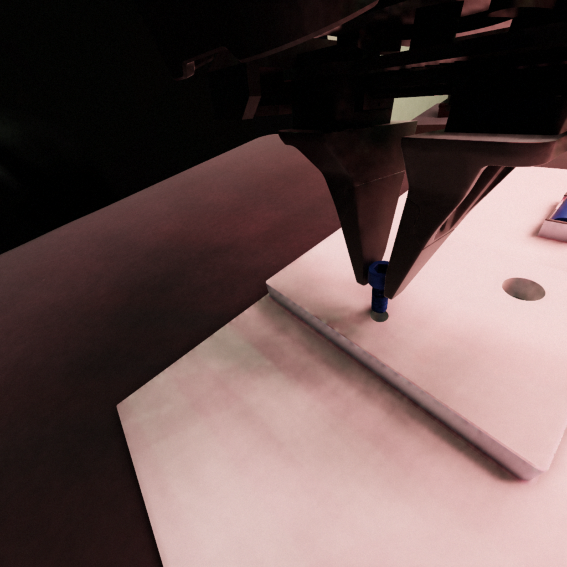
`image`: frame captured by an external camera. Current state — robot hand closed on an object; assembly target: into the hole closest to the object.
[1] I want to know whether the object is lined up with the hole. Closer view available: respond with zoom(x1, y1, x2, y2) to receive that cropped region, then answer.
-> zoom(350, 260, 450, 360)
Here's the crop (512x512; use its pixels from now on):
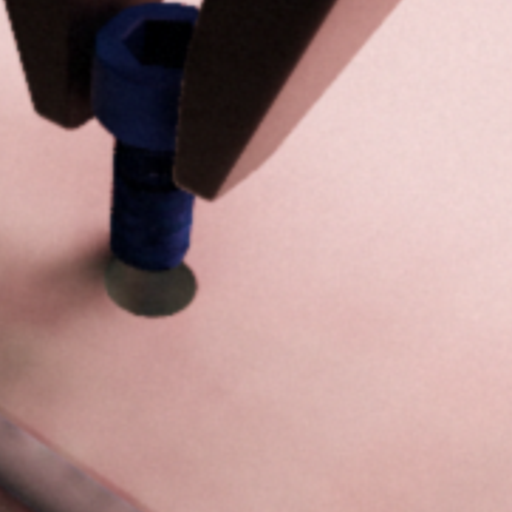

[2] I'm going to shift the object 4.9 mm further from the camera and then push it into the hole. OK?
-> Not yet. That move goes the wrong way. Move the object 4.9 mm nearer to the camera. Then push it straight in.

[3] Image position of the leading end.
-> (148, 245)

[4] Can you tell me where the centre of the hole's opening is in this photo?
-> (149, 282)

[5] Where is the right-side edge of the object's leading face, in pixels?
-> (189, 249)

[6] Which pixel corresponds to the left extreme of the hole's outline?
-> (104, 277)

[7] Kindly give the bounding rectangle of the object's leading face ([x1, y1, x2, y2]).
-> [109, 217, 189, 275]

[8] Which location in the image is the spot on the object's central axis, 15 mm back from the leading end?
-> (156, 146)

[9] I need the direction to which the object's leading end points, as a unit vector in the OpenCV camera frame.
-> [0.19, 0.72, 0.66]

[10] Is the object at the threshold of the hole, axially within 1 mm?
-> yes

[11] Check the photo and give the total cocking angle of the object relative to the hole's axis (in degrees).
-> 1
